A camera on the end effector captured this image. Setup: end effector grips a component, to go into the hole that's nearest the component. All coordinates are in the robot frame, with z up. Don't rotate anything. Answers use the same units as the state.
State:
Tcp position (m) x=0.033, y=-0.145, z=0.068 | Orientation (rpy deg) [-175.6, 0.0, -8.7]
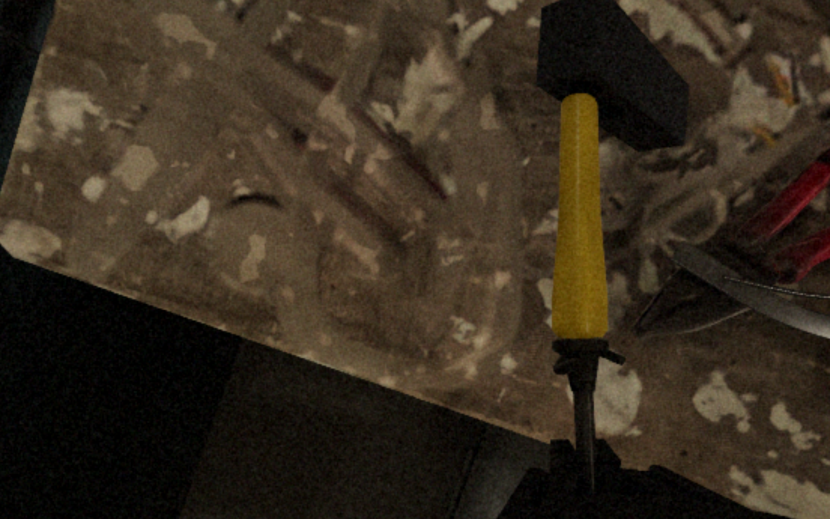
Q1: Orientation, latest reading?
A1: [-175.6, 0.0, -8.7]
